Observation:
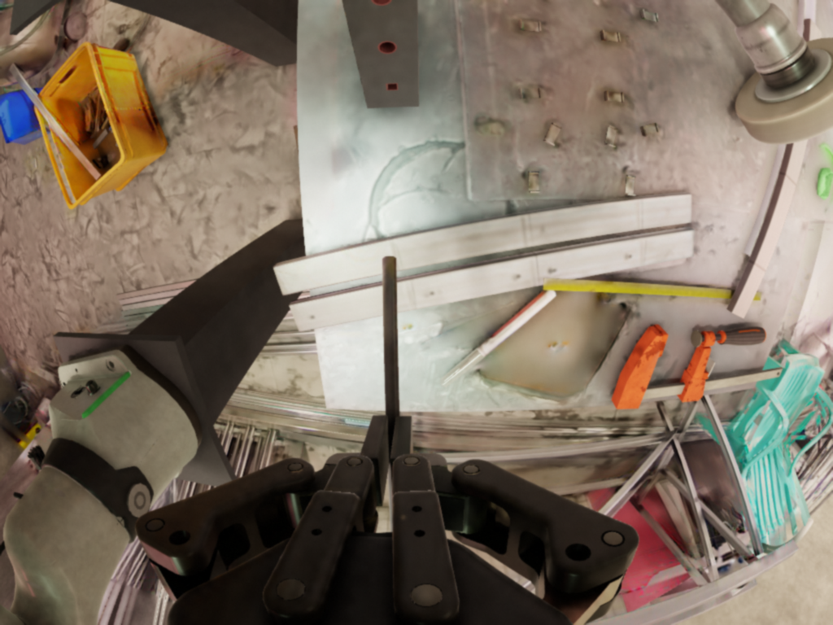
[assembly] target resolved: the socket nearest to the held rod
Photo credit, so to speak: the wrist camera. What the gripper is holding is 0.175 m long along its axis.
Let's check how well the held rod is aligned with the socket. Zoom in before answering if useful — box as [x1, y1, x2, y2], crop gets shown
[150, 0, 560, 410]
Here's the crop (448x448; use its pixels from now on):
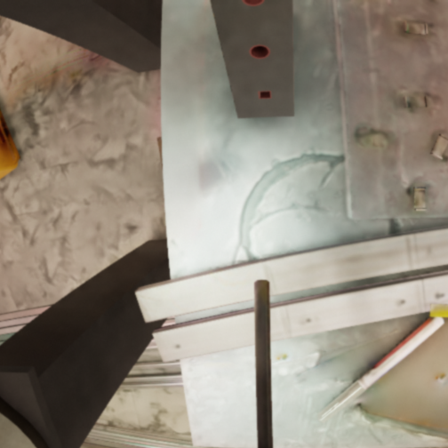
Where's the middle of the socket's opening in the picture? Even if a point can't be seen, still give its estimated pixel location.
(259, 51)
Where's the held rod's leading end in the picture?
(261, 280)
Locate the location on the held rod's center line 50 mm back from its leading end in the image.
(264, 409)
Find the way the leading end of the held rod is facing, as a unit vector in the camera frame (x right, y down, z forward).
[-0.02, -1.00, 0.05]
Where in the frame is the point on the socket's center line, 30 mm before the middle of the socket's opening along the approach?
(257, 98)
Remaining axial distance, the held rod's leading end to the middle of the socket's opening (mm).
112.2 mm
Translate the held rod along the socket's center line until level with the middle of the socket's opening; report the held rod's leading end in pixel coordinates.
(265, 62)
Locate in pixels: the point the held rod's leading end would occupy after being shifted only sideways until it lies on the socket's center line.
(254, 276)
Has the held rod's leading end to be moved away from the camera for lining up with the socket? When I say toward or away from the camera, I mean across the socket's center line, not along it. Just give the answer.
No
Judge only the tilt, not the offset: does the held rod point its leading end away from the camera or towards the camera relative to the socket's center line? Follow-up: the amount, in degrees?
Towards, 1°
